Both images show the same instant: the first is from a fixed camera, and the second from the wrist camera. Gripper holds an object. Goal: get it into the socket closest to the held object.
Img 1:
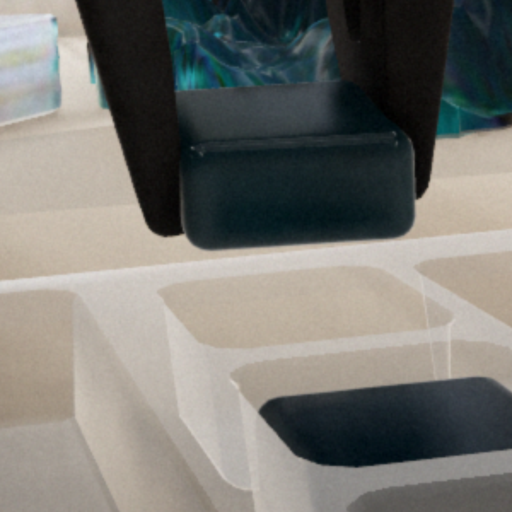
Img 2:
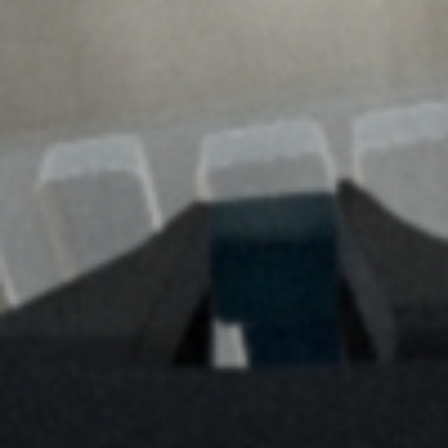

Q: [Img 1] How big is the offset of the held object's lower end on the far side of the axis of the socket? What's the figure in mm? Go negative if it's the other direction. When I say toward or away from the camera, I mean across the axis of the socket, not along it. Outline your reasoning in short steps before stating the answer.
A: Img 1: leading end at (281, 212), socket at (297, 303)
Img 2: leading end at (272, 236), socket at (273, 219)
Let g be the gap along the axis, d the offset away from img 1's camera, and s the offset to the right in img 1
s ≈ -0.8 mm
In img 1 it looks 8.2 mm out along the axis: 0.97 g + 0.26 d = 8.2
In img 2 it looks 2.7 mm out along the axis: 0.57 g - 0.8 d + 0.16 s = 2.7
Solving: g = 7.9 mm, d = 2.1 mm
Final answer: +2.1
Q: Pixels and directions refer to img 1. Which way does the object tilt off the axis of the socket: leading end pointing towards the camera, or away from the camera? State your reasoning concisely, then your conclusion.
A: Leading end at (281, 212)
10 mm back along its center line: (277, 108)
If it were straight, that would be at (273, 105)
The difference has a component of 2.1 px towards the camera
At about 1.45 px/mm, that's 2.1 / 1.45 = 1.4 mm
Its back end leans asin(1.4 / 10) = 8° that way, so its leading end points away from the camera
Final answer: away
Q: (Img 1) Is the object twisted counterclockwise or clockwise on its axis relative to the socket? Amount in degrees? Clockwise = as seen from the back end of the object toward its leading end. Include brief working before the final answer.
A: Across its leading end, its midline runs from (174, 219) to (389, 205)
Matched to the socket, that would run from (176, 223) to (385, 201)
So it's rolled about 6° clockwise
Final answer: 6° clockwise
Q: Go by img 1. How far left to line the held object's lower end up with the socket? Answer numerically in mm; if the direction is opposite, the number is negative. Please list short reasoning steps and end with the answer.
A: Leading end at (281, 212), socket at (297, 303)
Gap along the axis ≈ 7.9 mm
Pushed straight in, it lands at (288, 297)
Its miss has a component of 8.8 px left
Scale that way ≈ 10.96 px/mm
Offset = 8.8 / 10.96 = 0.8 mm
Final answer: -0.8
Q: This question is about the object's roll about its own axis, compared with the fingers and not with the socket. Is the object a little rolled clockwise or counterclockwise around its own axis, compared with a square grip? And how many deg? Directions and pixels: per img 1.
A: 2° counterclockwise
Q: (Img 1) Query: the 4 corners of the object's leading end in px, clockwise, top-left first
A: (161, 184), (361, 171), (420, 244), (189, 259)
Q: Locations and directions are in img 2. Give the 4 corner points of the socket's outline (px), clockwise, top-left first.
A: (192, 172), (330, 148), (350, 264), (219, 285)
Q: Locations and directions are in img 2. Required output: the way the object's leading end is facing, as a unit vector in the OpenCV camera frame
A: [-0.12, -0.59, 0.80]
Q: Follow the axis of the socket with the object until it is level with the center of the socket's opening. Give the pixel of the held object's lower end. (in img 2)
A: (269, 208)
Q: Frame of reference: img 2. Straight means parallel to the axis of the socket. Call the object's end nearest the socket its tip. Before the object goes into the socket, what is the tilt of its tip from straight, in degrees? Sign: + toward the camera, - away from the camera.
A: +9°
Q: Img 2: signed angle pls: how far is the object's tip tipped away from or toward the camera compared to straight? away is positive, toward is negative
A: -9°
